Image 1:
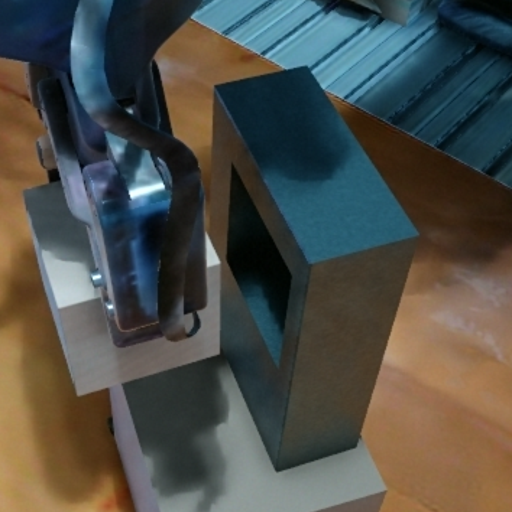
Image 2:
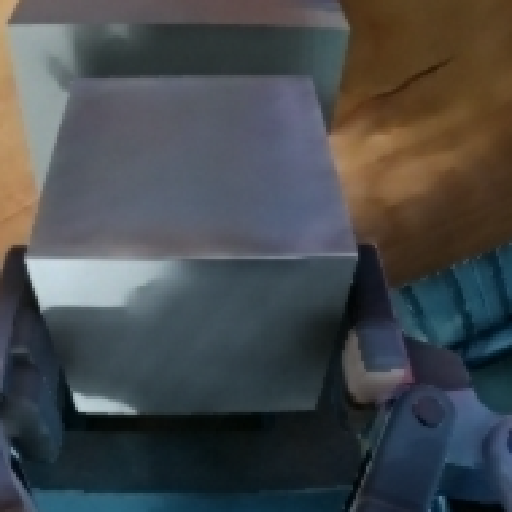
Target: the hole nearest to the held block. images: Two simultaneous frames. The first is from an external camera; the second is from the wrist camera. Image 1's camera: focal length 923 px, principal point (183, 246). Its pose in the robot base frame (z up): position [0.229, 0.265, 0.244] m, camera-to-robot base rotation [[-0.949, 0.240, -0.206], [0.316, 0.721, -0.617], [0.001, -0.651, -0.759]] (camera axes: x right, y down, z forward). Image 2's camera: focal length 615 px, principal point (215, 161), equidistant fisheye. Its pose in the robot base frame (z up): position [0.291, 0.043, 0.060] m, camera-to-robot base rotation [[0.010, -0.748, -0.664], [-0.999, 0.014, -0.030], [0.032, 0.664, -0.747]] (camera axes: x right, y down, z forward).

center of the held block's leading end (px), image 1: (195, 254)
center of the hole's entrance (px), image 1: (255, 267)
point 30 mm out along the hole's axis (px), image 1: (183, 285)
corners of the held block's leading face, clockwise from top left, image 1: (169, 152), (221, 262), (220, 354), (174, 248)
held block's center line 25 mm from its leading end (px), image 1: (134, 271)
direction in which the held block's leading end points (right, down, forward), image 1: [0.95, -0.26, 0.19]
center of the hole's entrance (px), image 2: (168, 342)
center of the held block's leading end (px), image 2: (195, 318)
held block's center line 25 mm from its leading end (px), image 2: (194, 259)
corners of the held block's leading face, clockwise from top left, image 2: (99, 241), (290, 238), (315, 410), (77, 413)
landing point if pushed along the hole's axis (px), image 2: (196, 359)
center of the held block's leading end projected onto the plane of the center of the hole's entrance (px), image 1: (248, 241)
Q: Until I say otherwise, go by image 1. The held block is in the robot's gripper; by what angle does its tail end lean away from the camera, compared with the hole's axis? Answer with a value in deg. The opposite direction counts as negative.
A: 1.3
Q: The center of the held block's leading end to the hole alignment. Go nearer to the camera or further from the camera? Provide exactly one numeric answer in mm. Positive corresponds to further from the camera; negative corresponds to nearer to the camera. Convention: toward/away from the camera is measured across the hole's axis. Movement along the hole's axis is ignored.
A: -0.1
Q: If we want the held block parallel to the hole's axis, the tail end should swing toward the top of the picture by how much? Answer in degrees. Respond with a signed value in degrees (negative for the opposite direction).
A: 1.1
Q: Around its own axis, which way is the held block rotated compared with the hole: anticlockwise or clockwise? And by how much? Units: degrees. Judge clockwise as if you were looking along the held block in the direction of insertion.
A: 0.2° clockwise
